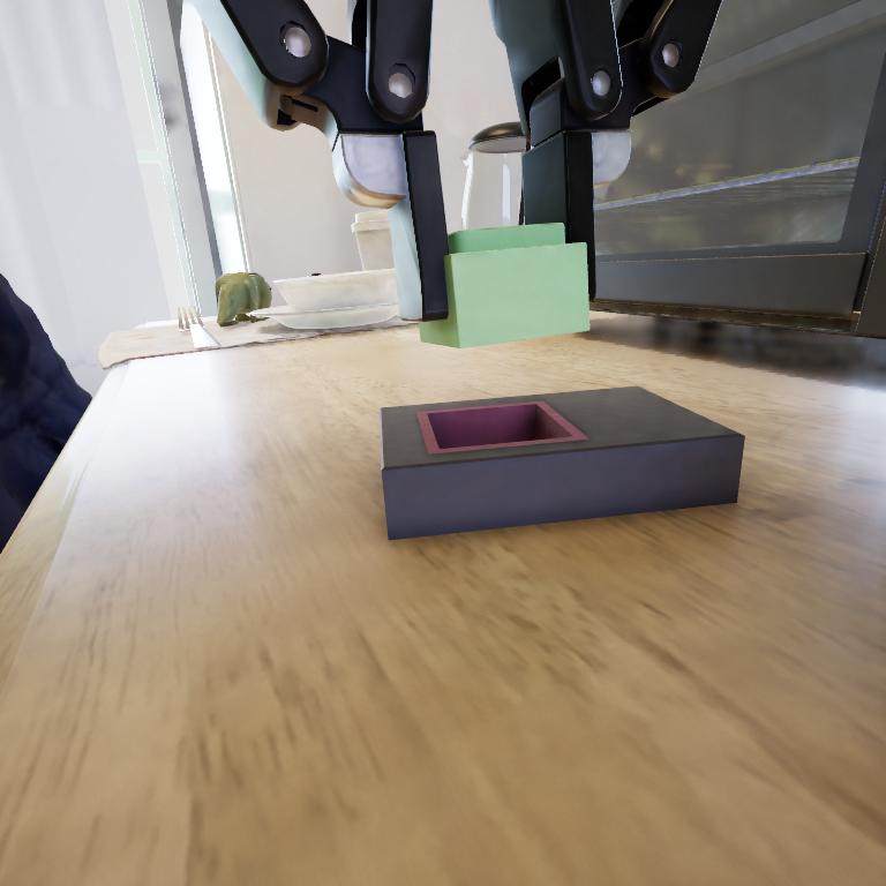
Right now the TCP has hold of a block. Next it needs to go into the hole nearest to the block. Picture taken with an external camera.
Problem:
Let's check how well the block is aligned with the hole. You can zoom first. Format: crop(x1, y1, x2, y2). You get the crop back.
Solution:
crop(340, 210, 660, 530)
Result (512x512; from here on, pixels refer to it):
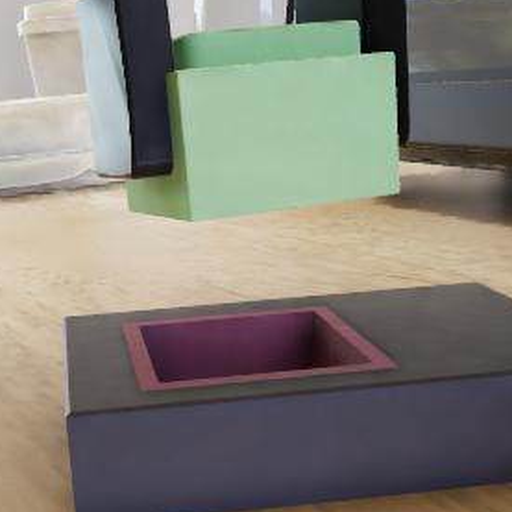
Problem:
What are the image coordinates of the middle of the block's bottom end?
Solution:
(254, 203)
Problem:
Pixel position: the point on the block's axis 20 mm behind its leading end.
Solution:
(243, 66)
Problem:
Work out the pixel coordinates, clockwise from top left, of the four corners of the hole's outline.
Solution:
(138, 326), (314, 310), (374, 363), (158, 383)
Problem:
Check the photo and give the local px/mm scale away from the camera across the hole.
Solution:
1.7
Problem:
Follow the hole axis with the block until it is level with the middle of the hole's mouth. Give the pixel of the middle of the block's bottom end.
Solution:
(257, 347)
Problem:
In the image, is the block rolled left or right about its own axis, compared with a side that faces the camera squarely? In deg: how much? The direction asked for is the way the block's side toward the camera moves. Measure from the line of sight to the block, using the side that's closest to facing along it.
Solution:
Right, 23 degrees
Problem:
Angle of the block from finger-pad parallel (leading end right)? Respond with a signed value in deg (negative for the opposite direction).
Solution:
0
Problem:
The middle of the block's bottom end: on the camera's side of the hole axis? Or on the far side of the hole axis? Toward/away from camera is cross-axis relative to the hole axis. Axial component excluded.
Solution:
Camera's side
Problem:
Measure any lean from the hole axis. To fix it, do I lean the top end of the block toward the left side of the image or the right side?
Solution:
Right side
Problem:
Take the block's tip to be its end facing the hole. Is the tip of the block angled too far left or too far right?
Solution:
Too far right
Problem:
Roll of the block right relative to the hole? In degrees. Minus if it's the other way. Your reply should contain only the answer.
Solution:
11
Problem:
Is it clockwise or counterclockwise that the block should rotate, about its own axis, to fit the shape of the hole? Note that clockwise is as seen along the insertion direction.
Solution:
Clockwise
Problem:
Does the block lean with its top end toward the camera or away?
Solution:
away
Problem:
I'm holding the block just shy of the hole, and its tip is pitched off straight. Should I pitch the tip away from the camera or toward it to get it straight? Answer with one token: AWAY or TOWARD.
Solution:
AWAY
